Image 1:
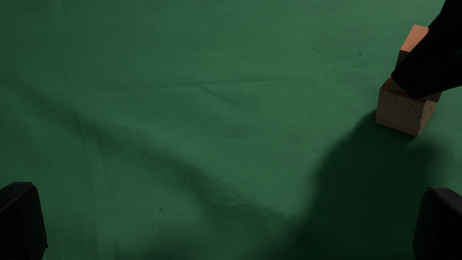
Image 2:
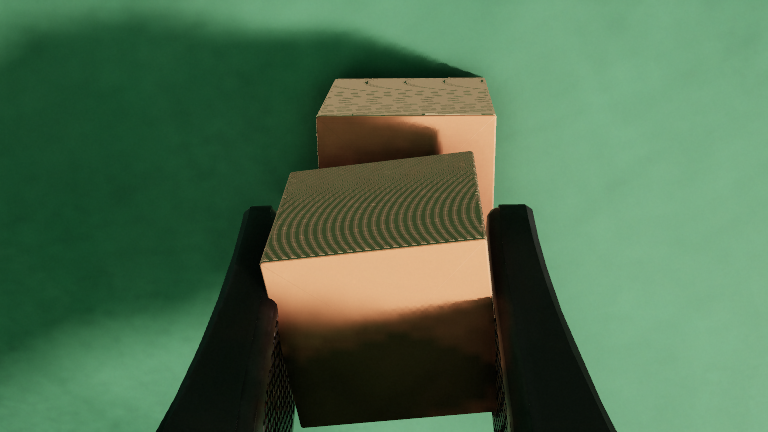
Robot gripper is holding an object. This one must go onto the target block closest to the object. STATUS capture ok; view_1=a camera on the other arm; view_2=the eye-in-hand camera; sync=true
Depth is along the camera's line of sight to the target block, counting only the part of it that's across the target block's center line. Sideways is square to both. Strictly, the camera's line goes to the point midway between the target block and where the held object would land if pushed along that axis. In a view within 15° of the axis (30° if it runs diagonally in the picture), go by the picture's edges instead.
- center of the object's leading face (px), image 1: x=419, y=81
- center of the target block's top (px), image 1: x=410, y=82
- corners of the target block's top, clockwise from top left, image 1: x=398, y=64, x=442, y=76, x=424, y=103, x=378, y=89
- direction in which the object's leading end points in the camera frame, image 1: [0.04, 0.70, 0.71]
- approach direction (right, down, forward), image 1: [0.12, 0.73, 0.67]
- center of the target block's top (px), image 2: x=406, y=197
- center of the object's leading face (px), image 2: x=392, y=238
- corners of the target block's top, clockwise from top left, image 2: x=314, y=115, x=497, y=113, x=492, y=273, x=323, y=273
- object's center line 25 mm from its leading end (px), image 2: x=387, y=322
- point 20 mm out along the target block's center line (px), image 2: x=402, y=243
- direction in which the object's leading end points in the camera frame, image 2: [0.04, -0.47, 0.88]
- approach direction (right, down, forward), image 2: [0.05, -0.38, 0.92]
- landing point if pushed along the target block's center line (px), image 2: x=393, y=227
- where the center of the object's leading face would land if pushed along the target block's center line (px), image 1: x=418, y=87

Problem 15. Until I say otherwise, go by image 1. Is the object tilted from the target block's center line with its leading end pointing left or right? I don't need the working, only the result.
left

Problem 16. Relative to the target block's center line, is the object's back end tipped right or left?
right

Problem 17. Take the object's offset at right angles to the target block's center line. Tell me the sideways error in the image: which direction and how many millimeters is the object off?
Right, 5.0 mm

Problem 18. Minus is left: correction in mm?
-5.0 mm

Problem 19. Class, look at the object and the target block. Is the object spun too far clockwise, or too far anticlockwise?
anticlockwise

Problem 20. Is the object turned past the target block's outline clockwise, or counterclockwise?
counterclockwise

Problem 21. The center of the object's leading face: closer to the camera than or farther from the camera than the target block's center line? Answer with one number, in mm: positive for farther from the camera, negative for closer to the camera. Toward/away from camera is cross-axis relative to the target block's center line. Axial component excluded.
-3.8

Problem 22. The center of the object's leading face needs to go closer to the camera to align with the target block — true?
no
